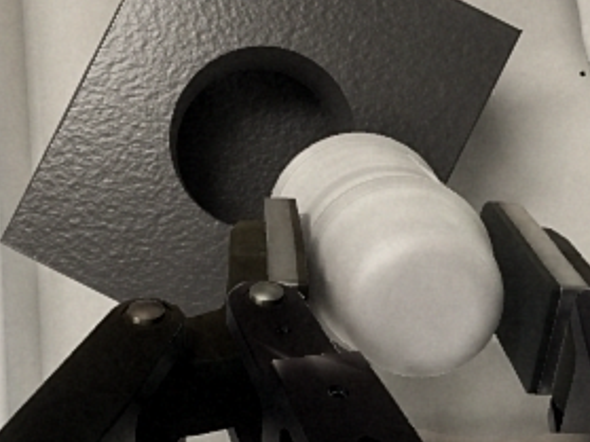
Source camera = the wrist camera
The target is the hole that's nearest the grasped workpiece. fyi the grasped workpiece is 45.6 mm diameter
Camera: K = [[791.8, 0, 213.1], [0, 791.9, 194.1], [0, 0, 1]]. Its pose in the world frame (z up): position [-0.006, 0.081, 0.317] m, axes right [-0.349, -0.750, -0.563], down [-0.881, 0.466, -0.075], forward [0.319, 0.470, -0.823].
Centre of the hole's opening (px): (262, 138)
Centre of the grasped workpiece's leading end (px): (355, 221)
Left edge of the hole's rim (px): (169, 138)
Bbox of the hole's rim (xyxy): [169, 46, 355, 231]
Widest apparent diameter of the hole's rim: 187 px
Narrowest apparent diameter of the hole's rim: 185 px
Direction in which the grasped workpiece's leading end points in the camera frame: [0.02, -0.17, 0.99]

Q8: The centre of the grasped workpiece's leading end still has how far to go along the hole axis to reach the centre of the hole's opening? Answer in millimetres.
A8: Unclear when looking along the axis: probably 0 to 22 mm. A look from the side would settle it.
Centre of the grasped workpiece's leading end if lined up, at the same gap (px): (264, 135)
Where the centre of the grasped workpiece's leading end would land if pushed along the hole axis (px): (349, 220)

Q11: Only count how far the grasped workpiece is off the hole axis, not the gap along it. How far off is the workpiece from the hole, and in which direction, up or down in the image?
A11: 22.0 mm down

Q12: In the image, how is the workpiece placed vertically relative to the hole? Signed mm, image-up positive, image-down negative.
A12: -22.0 mm

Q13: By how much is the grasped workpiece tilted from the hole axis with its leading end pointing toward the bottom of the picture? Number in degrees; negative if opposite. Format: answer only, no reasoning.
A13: -11

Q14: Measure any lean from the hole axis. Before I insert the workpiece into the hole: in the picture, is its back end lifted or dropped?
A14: Dropped

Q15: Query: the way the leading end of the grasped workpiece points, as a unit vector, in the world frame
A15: [0.45, 0.37, -0.81]

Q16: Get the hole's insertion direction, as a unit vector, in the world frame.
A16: [0.30, 0.47, -0.83]

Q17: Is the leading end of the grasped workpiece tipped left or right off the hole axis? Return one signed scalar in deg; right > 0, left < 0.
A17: 1

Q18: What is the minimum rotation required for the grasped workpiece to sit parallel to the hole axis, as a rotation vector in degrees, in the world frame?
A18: [4, 8, 6]

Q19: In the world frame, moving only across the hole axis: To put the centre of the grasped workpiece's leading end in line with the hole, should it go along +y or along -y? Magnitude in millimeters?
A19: +y, 7.5 mm
